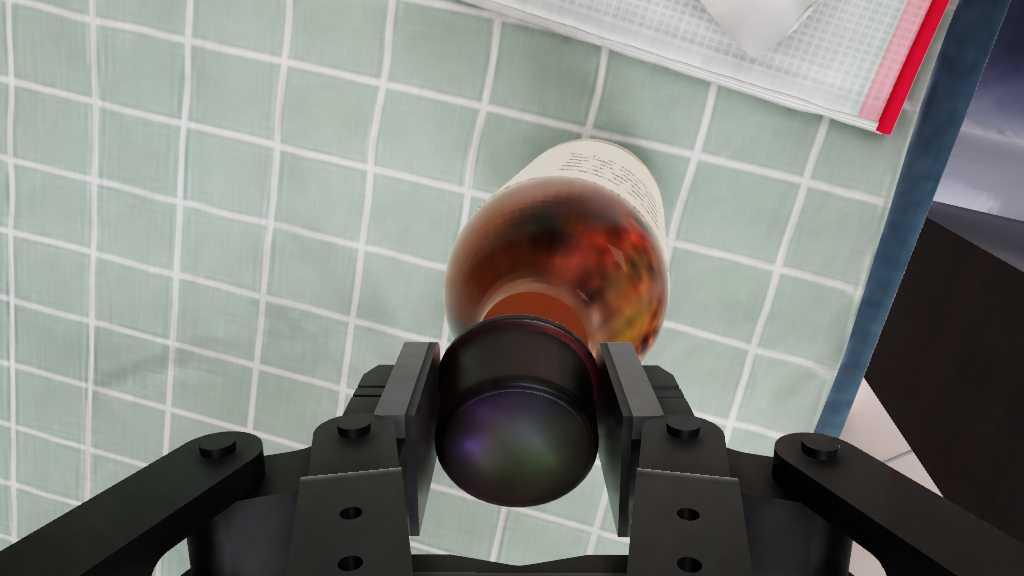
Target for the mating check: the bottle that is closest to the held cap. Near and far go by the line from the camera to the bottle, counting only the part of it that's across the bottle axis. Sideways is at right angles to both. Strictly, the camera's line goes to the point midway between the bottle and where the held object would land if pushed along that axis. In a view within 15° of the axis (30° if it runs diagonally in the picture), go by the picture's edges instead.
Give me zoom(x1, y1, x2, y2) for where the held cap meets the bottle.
zoom(370, 220, 640, 490)
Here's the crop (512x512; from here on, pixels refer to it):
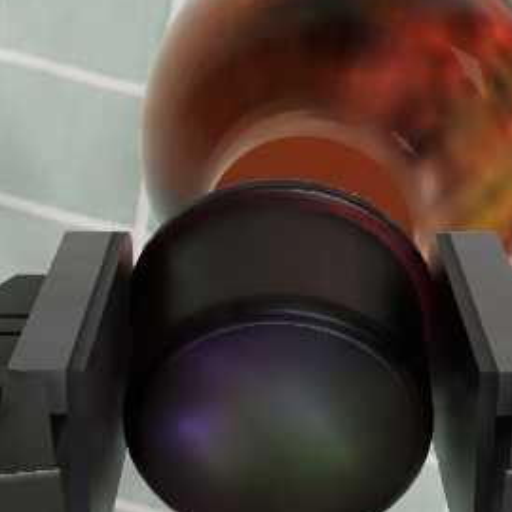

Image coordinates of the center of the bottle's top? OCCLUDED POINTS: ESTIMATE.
(307, 237)

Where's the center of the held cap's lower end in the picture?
(281, 310)

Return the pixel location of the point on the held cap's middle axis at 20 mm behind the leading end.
(277, 429)

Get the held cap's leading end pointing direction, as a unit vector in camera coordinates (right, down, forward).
[0.03, -0.47, 0.88]

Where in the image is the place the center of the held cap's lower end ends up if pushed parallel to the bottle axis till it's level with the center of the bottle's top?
(310, 239)

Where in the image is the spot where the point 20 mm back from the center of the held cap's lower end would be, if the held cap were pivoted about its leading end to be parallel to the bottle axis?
(247, 393)

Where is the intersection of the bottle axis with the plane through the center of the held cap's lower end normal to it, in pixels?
(278, 309)

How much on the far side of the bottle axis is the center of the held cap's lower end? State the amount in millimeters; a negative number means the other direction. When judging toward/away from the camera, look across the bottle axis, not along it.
0.0

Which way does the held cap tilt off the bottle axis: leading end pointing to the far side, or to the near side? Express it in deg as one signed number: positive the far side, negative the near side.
-7.8

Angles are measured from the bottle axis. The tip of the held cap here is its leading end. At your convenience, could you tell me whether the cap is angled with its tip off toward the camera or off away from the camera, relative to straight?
Toward

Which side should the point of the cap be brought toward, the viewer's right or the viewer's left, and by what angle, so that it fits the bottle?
The viewer's right, 11.7°

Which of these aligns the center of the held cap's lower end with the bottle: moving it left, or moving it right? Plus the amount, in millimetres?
Left, 0.4 mm

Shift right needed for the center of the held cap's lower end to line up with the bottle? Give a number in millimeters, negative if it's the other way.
-0.4
